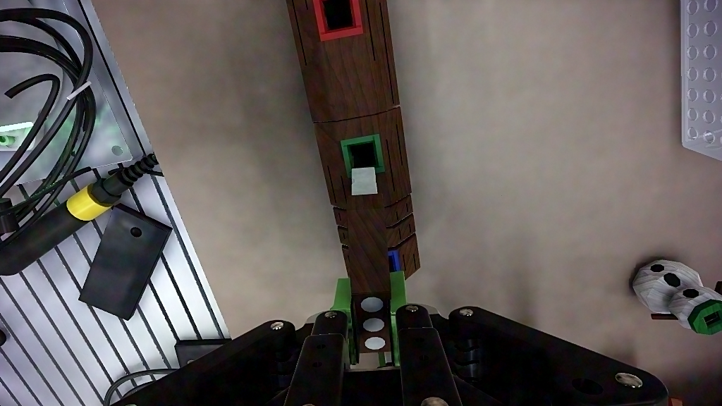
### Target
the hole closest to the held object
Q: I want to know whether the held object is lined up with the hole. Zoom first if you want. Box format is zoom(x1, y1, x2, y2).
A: zoom(300, 120, 430, 250)
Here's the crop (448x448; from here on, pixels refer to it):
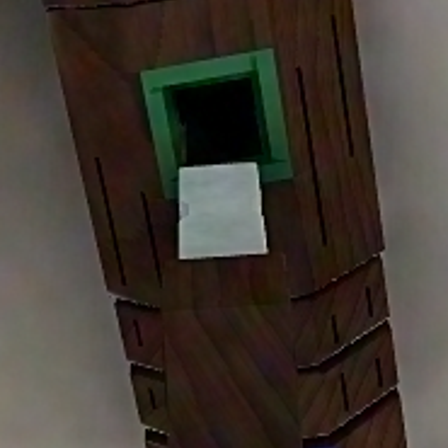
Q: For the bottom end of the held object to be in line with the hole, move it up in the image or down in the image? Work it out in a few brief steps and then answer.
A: Leading end at (219, 188), hole at (217, 125)
Gap along the axis ≈ 3.8 mm
Pushed straight in, it lands at (219, 182)
Its miss has a component of 56.3 px down in the image
Scale that way ≈ 6.12 px/mm
Offset = 56.3 / 6.12 = 9.2 mm
=> up
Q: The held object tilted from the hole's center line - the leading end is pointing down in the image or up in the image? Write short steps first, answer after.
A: Leading end at (219, 188)
50 mm back along its center line: (231, 386)
If it were straight, that would be at (228, 305)
The difference has a component of 84.8 px down in the image
At about 7.6 px/mm, that's 84.8 / 7.6 = 11.2 mm
Its tail end leans asin(11.2 / 50) = 13° that way, so its leading end points up in the image
=> up
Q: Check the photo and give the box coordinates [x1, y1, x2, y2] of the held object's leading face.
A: [185, 158, 252, 218]
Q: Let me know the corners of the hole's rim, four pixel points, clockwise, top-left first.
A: (165, 89), (254, 73), (268, 160), (181, 176)
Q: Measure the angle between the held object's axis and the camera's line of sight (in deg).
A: 29°
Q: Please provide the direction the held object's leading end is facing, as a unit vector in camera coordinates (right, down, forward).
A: [-0.02, -0.55, 0.83]
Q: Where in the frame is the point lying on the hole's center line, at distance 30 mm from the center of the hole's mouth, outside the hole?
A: (222, 176)
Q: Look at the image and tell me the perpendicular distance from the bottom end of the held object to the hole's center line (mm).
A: 9.2 mm
